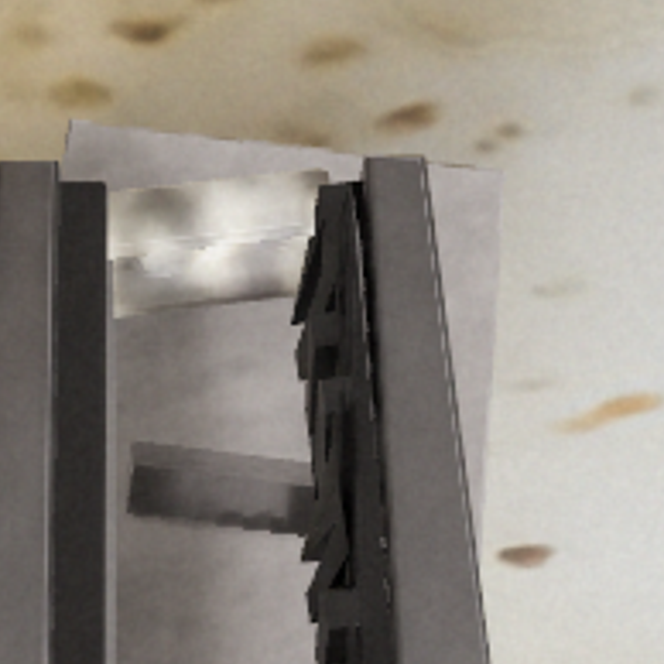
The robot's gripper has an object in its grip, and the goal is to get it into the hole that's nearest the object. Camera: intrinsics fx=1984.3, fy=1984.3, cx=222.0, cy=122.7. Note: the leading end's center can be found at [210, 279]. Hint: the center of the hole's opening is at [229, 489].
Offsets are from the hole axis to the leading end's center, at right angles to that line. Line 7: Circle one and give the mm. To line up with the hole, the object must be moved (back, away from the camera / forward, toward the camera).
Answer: Forward, toward the camera, 6.2 mm
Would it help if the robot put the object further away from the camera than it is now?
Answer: No
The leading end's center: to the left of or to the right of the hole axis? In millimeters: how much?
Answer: 2.6 mm left
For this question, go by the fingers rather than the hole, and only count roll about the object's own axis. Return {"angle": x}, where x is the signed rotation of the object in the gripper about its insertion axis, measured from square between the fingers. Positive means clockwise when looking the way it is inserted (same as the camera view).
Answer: {"angle": -6}
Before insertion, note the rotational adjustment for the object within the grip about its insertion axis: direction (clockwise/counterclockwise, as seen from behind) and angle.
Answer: Clockwise, 6°
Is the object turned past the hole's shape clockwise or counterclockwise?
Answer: counterclockwise
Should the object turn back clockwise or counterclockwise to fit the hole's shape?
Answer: clockwise
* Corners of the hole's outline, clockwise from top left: [131, 440], [336, 465], [329, 539], [120, 513]
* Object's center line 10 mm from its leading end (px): [211, 225]
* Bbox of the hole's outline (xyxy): [120, 440, 336, 539]
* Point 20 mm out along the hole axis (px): [236, 421]
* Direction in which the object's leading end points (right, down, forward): [-0.02, 0.42, 0.91]
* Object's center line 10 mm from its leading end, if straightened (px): [212, 225]
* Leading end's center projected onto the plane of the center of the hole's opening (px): [203, 416]
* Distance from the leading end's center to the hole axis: 6.7 mm
